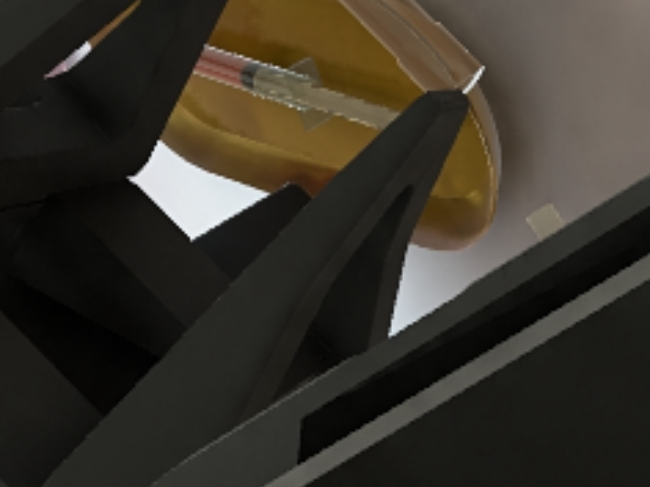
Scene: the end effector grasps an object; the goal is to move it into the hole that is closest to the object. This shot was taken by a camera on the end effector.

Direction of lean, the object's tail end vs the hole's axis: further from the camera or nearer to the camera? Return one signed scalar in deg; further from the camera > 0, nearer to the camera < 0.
4
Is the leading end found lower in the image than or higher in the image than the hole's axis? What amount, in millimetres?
5.7 mm lower
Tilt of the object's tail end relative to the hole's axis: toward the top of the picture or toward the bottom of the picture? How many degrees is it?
16 degrees down
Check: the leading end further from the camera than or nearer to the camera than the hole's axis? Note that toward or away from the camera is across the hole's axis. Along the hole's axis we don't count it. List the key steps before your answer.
Leading end at (537, 209), hole at (461, 86)
Gap along the axis ≈ 22.0 mm
Pushed straight in, it lands at (424, 104)
Its miss has a component of 14.5 px nearer to the camera
Scale that way ≈ 1.47 px/mm
Offset = 14.5 / 1.47 = 9.9 mm
Answer: nearer
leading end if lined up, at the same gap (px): (566, 183)
